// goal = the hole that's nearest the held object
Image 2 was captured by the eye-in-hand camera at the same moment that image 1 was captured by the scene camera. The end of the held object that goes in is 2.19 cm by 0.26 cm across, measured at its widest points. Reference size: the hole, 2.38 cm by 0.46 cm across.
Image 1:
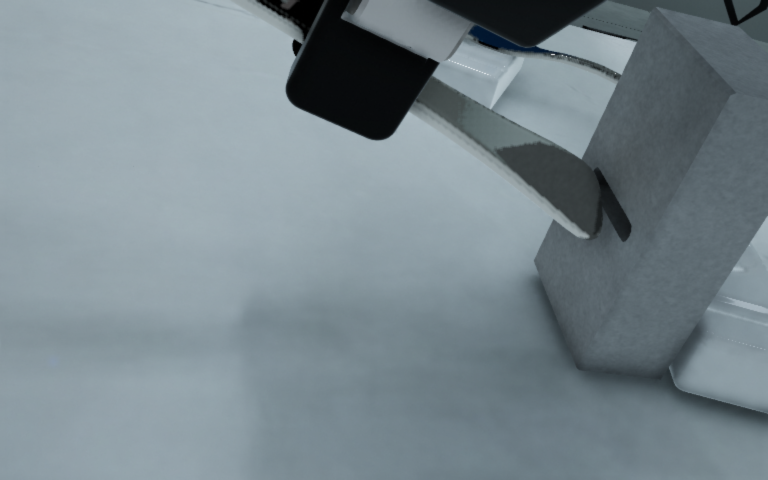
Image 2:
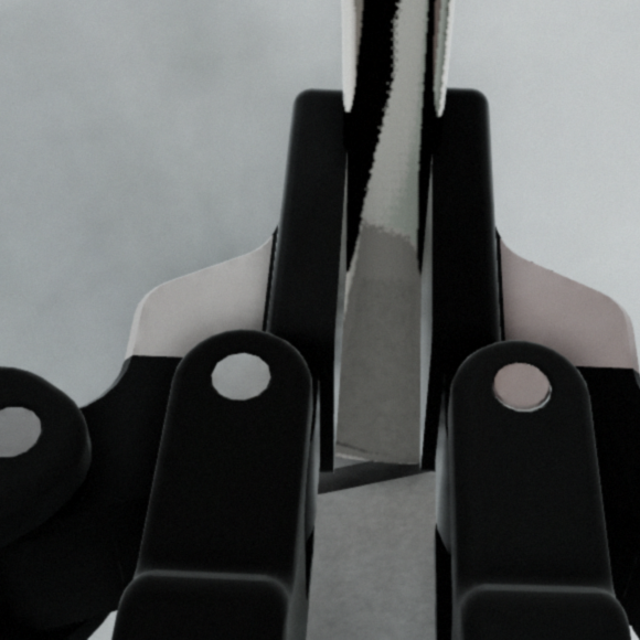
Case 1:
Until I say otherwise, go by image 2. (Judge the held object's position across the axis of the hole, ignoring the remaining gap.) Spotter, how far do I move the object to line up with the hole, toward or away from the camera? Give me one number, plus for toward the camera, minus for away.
+1 mm
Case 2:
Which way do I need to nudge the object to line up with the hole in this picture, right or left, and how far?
Right, 2 mm
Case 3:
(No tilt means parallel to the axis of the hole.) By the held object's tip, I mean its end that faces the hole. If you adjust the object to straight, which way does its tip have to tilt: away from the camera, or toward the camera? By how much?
Toward the camera, 19 degrees
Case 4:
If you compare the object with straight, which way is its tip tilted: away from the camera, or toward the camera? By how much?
Away from the camera, 19 degrees
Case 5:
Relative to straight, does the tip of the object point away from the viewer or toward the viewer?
away
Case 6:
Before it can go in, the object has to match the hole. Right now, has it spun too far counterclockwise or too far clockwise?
clockwise
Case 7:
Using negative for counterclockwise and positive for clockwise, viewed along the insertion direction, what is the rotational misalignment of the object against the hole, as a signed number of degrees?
+17°
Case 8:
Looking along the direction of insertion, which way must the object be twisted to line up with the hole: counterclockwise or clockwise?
counterclockwise
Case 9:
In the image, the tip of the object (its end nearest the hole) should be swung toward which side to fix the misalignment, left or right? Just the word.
right
